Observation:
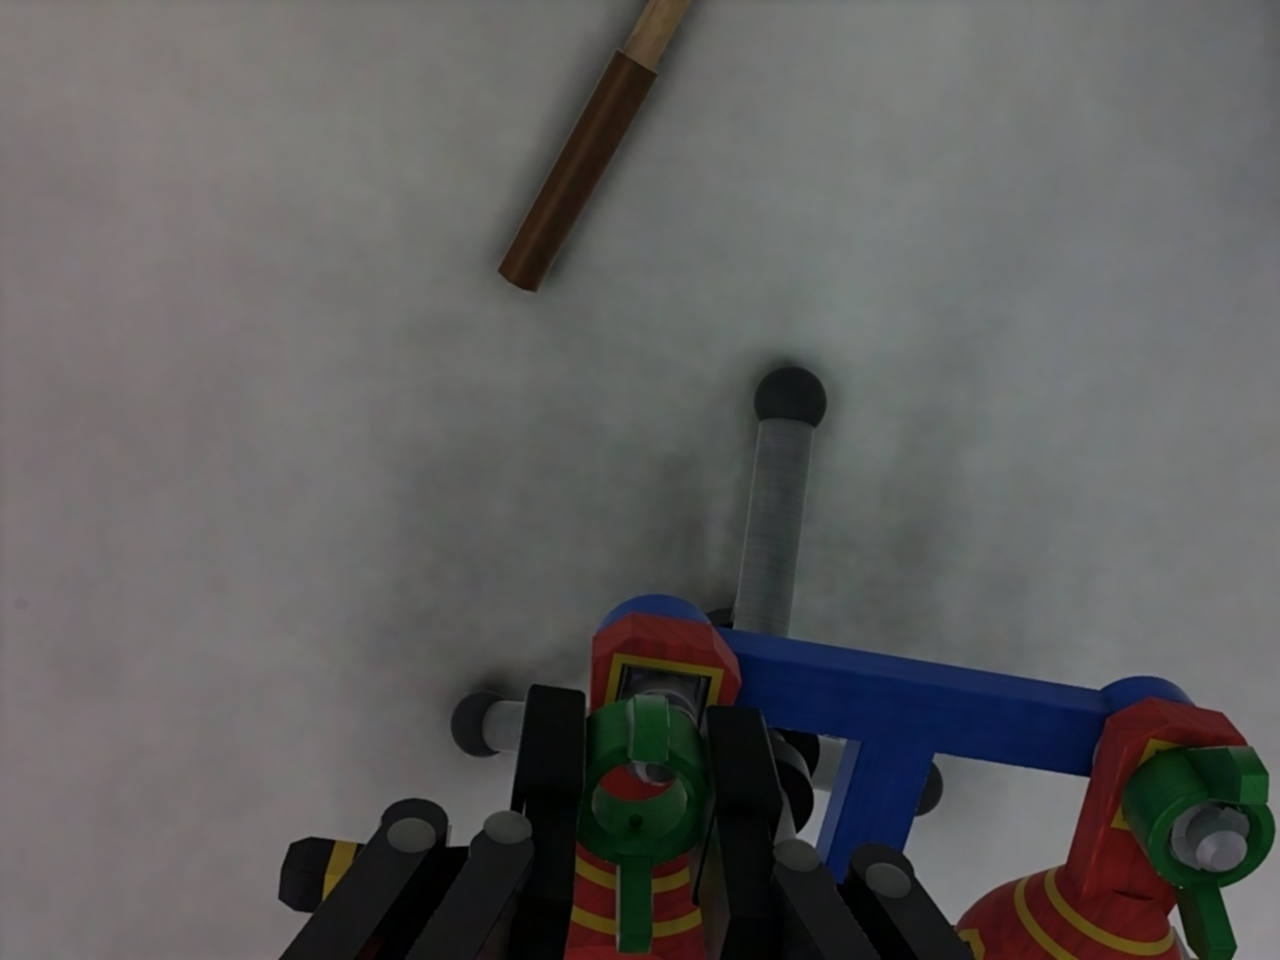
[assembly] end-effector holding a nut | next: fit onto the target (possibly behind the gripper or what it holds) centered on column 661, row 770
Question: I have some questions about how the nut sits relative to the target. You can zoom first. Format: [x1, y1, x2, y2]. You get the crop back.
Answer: [480, 600, 770, 890]
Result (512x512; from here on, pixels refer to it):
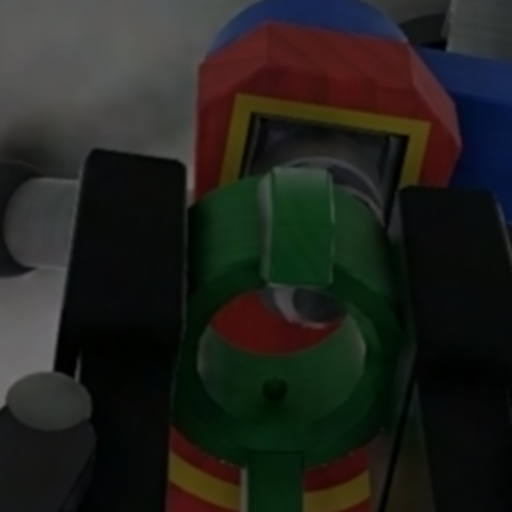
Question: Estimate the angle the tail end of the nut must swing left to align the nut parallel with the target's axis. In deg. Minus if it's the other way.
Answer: 1
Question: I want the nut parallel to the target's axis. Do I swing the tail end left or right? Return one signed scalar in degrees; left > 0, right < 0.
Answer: 1
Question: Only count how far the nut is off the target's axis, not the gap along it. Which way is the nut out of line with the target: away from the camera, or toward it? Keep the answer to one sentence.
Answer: It is out of line toward the camera.
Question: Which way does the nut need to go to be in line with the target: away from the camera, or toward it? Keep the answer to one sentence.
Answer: It needs to go away from the camera.
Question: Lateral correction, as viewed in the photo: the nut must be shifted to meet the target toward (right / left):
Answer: Right
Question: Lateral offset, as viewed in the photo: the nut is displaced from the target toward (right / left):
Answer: Left
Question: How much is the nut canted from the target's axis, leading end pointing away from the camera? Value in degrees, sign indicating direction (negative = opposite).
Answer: 2
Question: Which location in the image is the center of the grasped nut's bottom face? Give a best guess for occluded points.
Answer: (275, 277)
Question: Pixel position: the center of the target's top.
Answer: (320, 301)
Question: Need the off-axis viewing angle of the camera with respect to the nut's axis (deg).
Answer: 34°
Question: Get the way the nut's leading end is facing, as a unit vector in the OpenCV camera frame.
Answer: [-0.04, -0.36, 0.93]
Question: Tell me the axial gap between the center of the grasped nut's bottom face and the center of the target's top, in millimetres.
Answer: 3.4 mm
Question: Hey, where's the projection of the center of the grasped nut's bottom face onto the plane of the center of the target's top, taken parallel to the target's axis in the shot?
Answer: (274, 249)
